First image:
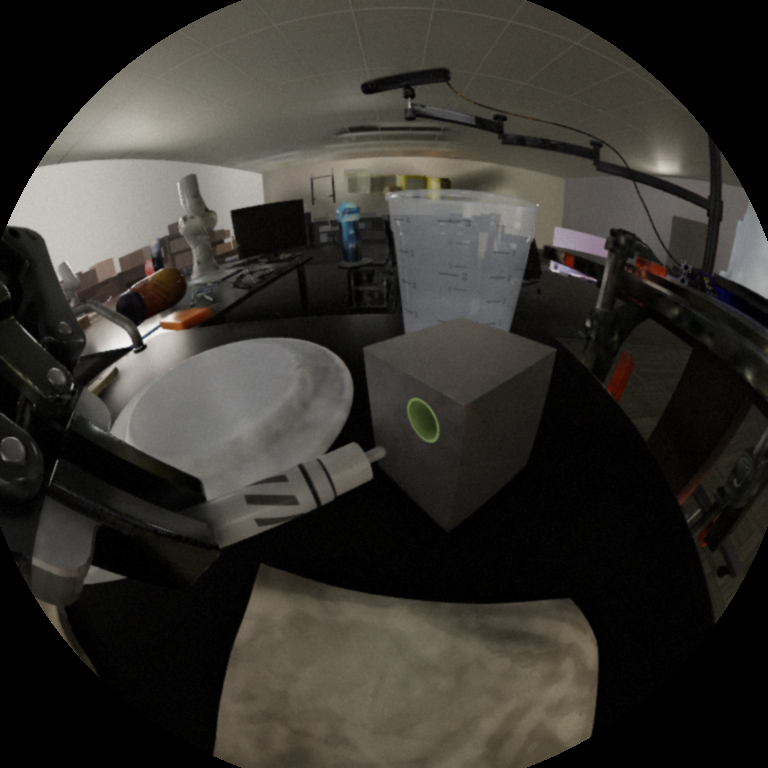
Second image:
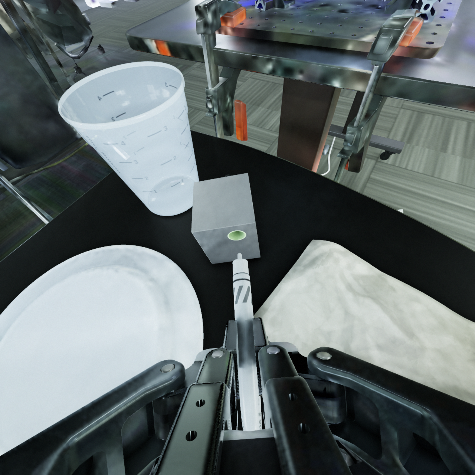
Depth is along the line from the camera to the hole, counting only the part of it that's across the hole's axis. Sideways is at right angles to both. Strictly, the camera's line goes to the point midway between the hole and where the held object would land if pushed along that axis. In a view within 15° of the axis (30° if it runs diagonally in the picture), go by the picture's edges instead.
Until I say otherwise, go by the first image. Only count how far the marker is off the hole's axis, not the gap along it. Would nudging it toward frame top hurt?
No

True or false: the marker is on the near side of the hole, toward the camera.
False

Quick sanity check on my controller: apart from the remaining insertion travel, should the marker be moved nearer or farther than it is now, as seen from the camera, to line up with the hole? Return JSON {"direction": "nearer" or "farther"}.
{"direction": "nearer"}

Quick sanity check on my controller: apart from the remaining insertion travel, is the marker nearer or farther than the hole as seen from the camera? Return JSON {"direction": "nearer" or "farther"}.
{"direction": "farther"}
